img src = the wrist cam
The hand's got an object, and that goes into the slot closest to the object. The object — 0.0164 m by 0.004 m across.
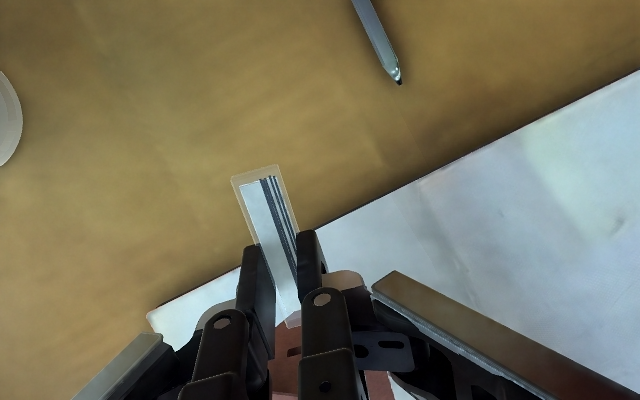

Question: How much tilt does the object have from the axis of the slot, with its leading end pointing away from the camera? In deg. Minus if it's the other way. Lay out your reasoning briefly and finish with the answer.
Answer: If it were straight, the object would be seen about 66° from end-on
It's seen about 50° from end-on
Its rear end leans 66 - 50 = 16° towards the camera, so its leading end points away from the camera
Answer: +16
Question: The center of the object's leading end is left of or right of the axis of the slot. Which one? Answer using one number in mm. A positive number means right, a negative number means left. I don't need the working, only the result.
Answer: +2.1
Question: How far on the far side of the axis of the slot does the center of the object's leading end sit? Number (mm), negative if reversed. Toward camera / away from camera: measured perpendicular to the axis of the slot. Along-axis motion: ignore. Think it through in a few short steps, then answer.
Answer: Leading end at (307, 321), slot at (309, 347)
Gap along the axis ≈ 6.8 mm
Pushed straight in, it lands at (311, 336)
Its miss has a component of 9.7 px away from the camera
Scale that way ≈ 1.21 px/mm
Offset = 9.7 / 1.21 = 8.0 mm
Answer: +8.0
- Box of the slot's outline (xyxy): [286, 336, 333, 357]
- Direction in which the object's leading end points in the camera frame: [0.25, 0.87, 0.43]
